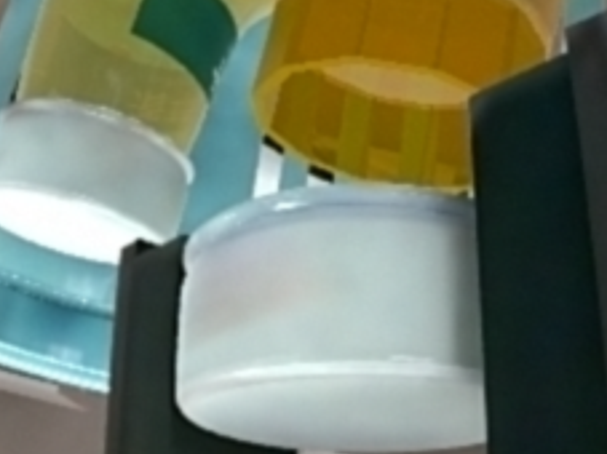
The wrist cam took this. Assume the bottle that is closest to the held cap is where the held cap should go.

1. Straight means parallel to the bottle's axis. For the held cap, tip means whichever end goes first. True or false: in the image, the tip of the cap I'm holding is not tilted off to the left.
False
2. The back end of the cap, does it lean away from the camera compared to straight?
No
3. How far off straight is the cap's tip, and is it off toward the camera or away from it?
6°, away from the camera
